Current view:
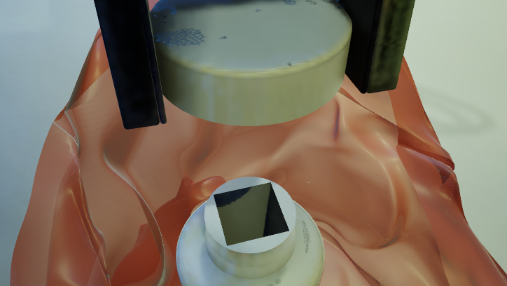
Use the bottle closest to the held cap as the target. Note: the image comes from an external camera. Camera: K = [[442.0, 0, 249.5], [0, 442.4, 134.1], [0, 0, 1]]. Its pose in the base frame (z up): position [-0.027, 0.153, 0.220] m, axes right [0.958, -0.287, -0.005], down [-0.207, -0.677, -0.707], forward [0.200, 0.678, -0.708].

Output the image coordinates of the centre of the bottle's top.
(250, 212)
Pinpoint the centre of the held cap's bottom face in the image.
(249, 63)
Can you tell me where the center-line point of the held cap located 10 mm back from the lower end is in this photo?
(249, 19)
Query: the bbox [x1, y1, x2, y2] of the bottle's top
[203, 176, 295, 253]
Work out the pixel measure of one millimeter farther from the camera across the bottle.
2.5
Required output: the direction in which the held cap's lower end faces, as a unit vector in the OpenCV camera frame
[0.00, 0.73, 0.68]
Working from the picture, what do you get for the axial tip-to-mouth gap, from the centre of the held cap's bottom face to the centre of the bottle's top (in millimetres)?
69.5 mm
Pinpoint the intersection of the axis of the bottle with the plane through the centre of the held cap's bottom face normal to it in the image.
(248, 34)
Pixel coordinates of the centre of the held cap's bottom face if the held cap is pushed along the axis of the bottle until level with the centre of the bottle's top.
(250, 241)
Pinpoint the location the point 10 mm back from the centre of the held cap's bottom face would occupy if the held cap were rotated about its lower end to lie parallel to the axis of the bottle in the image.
(249, 20)
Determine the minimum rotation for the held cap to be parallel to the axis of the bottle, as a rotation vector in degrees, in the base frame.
[2, -1, 0]
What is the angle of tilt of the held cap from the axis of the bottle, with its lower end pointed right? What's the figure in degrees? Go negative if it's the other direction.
0
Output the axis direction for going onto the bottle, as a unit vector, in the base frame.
[0.00, 0.00, -1.00]
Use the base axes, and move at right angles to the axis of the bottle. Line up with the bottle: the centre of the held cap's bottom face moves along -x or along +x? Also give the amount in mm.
+x, 3.1 mm
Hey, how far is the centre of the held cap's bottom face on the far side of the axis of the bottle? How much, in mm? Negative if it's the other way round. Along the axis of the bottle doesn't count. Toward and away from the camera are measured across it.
-11.2
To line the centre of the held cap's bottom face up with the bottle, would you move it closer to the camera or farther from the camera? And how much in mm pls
Farther, 11.2 mm
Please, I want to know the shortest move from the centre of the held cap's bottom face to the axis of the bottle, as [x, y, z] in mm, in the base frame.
[3.1, 10.7, 0.0]
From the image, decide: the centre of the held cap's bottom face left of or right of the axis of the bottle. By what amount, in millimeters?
Right, 0.1 mm
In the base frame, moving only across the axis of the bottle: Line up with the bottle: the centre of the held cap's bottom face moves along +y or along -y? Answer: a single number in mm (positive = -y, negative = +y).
-10.7
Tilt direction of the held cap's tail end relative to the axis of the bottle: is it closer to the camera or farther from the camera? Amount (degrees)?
Farther, 2°
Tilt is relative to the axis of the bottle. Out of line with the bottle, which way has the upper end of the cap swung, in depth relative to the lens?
Away from the lens
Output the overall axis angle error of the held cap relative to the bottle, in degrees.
2°
